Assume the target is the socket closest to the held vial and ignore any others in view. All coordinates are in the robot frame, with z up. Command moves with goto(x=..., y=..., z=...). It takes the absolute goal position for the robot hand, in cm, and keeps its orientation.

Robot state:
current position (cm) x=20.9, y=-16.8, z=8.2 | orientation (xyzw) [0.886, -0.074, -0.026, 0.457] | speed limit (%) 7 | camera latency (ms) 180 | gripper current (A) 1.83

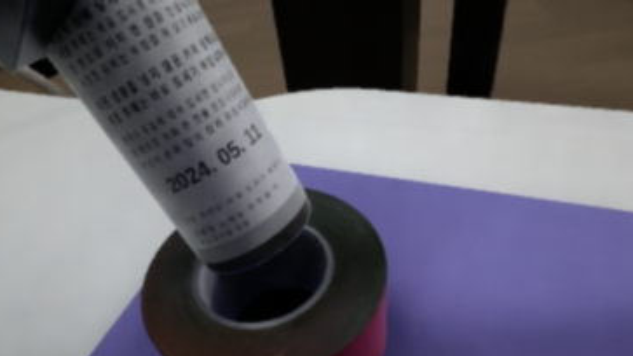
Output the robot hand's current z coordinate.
8.2 cm
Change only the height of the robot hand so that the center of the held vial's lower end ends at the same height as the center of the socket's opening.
goto(x=20.9, y=-16.8, z=7.4)
